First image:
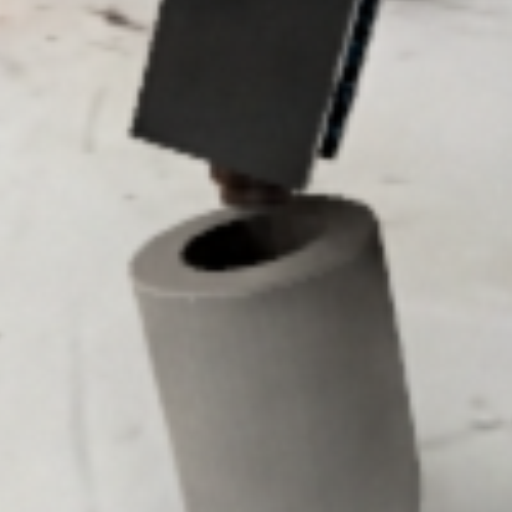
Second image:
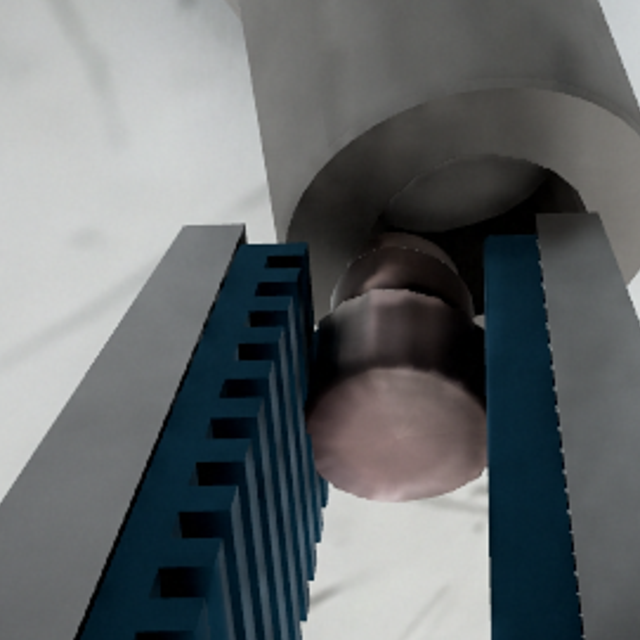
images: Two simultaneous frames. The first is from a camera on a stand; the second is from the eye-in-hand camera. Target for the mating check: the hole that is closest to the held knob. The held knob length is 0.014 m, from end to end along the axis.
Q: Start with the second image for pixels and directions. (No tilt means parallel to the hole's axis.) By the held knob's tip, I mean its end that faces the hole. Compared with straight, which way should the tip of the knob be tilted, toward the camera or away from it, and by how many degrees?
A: Toward the camera, 10°
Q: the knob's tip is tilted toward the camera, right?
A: no
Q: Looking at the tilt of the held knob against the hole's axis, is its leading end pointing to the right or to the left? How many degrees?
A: Right, 9 deg
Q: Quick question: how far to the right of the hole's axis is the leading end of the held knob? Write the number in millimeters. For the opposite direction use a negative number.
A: -5.1
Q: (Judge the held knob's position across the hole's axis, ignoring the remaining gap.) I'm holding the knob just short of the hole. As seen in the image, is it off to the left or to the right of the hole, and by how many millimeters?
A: To the left, 5.1 mm
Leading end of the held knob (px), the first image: (256, 202)
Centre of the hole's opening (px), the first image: (252, 240)
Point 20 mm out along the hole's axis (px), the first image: (204, 37)
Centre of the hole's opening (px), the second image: (476, 241)
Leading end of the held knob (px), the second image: (401, 277)
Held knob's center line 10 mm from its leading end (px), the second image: (396, 389)
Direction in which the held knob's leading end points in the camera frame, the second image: [0.01, -0.72, 0.69]
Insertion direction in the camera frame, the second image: [-0.18, -0.80, 0.57]
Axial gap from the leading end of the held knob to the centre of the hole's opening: 2.0 mm
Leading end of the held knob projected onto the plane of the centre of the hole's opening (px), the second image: (396, 254)
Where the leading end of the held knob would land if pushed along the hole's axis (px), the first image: (260, 221)
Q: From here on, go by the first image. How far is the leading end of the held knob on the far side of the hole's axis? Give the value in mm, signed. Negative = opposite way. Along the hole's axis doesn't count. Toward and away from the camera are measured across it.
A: 5.0
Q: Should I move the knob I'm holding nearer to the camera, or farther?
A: I should move it nearer.
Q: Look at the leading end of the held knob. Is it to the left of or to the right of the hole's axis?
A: Right
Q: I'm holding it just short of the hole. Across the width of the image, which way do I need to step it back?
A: To the left.
